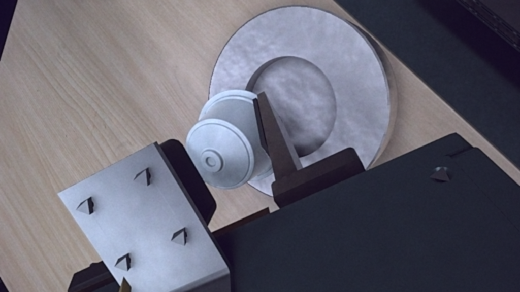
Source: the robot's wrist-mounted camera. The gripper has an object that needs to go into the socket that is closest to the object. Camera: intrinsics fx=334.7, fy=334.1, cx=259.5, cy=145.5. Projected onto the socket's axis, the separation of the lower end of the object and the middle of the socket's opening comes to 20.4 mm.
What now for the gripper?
Tilt the object's back end 12° up in the image and 5° away from the camera, pivoting on its leading end. Shift the object 9.4 mm up in the image and 21.2 mm towards the camera. Then slide it straight in.
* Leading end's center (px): (241, 136)
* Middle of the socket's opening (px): (286, 108)
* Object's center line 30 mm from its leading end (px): (216, 157)
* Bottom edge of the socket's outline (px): (297, 158)
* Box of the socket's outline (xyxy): [242, 55, 336, 158]
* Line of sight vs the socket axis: 25°
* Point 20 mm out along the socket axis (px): (270, 111)
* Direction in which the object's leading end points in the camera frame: [0.36, -0.36, 0.86]
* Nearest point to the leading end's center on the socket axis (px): (270, 111)
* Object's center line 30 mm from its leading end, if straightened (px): (208, 145)
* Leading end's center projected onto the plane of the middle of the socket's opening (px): (259, 131)
